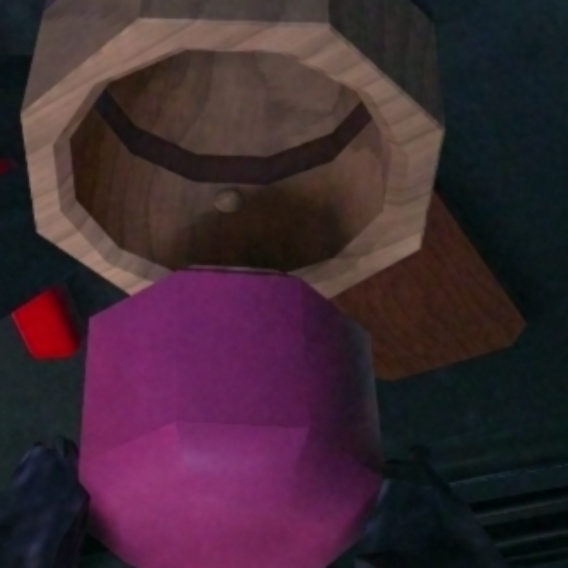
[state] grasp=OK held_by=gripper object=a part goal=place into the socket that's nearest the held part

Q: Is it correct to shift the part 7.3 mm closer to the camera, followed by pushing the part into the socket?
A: Not yet. Tilt the part's rear end 3° left, pivoting on its leading end. Then make that move, and slide it straight in.
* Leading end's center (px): [223, 322]
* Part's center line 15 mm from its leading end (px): [225, 450]
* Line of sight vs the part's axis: 54°
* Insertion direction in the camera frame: [0.09, -0.75, 0.65]
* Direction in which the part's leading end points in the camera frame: [0.03, -0.78, 0.63]
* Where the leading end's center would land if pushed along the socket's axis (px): [228, 230]
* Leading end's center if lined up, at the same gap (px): [223, 275]
